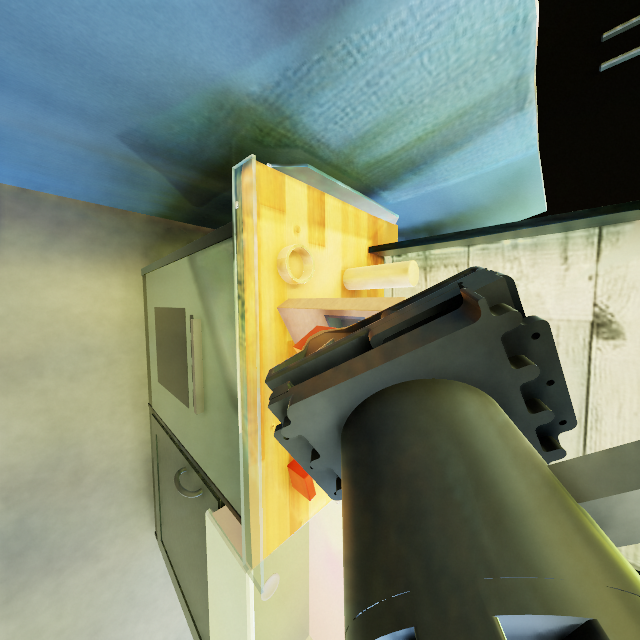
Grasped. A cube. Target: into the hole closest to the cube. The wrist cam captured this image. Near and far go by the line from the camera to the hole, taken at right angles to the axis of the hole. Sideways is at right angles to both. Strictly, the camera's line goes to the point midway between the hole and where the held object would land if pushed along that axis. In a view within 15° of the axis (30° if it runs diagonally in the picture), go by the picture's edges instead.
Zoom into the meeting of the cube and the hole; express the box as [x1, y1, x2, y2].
[310, 290, 410, 390]
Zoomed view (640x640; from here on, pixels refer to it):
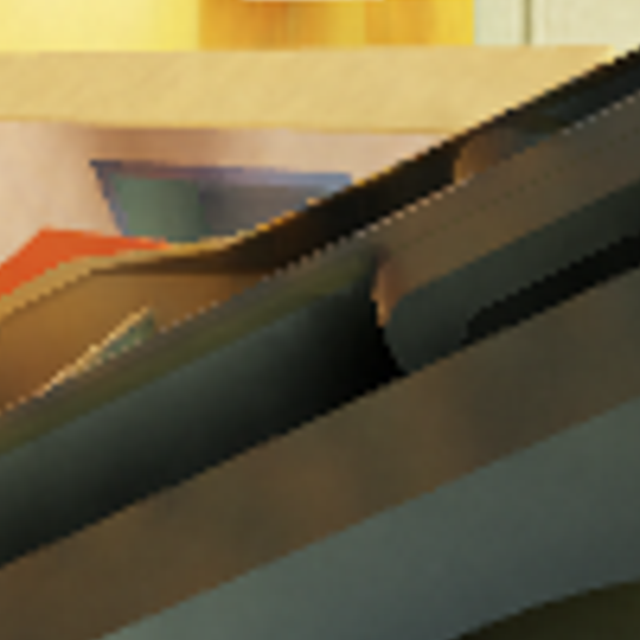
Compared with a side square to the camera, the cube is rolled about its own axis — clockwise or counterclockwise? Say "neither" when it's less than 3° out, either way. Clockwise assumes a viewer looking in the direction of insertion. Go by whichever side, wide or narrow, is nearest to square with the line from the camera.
clockwise
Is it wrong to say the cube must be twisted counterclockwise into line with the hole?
Yes
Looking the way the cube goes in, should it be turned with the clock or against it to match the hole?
With it
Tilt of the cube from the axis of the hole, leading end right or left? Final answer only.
right
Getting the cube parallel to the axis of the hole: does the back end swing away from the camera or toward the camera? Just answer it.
toward
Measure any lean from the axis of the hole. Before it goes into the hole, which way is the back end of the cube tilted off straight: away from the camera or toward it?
The back end is tilted 15° away from the camera.
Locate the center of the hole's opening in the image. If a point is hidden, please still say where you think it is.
[256, 290]
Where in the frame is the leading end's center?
[162, 319]
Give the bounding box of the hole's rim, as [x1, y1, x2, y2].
[109, 175, 412, 412]
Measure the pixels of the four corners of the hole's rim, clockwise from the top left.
[109, 175], [338, 189], [412, 412], [189, 373]
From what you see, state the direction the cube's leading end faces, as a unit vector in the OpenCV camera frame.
[0.71, -0.61, 0.34]
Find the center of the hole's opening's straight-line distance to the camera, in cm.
20.3 cm
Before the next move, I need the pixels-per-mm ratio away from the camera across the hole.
4.8
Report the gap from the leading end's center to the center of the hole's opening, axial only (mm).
11.5 mm
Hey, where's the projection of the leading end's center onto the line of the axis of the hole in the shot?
[207, 344]
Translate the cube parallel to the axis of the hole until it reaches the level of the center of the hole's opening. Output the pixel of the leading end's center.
[212, 267]
